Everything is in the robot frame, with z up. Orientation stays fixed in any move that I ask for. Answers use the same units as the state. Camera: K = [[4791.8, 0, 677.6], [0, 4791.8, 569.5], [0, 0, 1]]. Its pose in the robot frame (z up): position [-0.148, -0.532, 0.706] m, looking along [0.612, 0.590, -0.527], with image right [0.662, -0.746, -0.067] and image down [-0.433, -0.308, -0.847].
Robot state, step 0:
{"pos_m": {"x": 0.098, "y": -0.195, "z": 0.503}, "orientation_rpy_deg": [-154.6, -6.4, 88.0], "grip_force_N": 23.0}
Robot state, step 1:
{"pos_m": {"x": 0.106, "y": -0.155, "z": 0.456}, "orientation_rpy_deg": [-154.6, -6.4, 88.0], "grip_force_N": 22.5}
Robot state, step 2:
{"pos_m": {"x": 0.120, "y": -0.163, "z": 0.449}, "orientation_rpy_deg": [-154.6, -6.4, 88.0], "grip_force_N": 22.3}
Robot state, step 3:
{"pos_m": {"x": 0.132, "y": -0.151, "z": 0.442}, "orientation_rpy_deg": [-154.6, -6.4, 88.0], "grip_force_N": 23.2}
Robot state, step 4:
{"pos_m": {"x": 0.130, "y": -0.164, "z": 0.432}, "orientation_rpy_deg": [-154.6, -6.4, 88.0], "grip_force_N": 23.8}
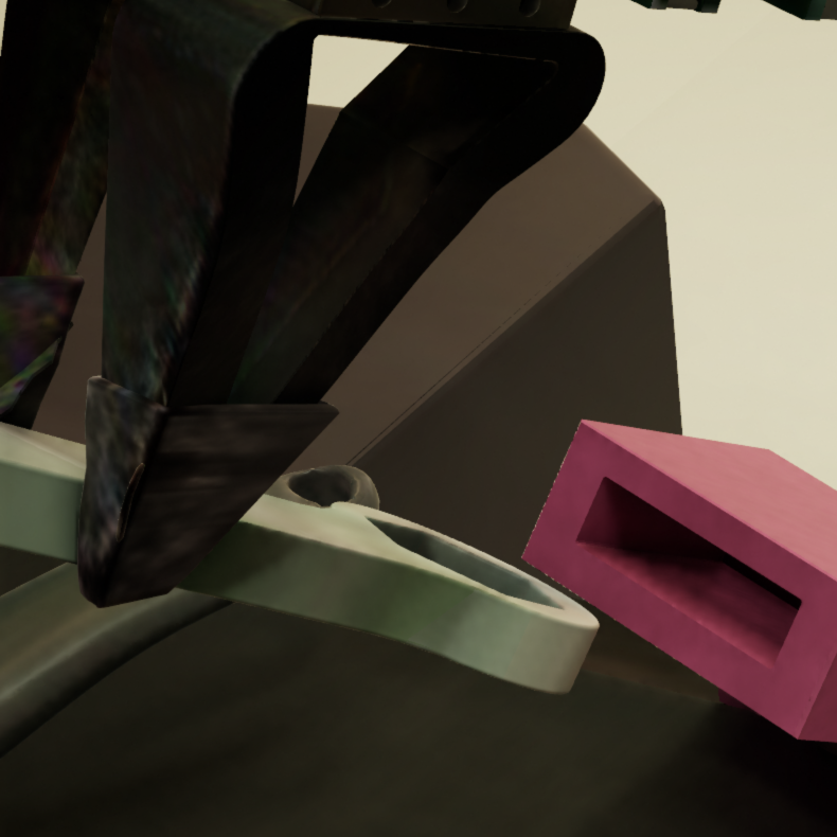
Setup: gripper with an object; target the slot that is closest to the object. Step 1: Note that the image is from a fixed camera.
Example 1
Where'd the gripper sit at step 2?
{"x": 0.120, "y": -0.163, "z": 0.449}
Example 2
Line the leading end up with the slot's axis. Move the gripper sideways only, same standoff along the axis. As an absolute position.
{"x": 0.135, "y": -0.165, "z": 0.439}
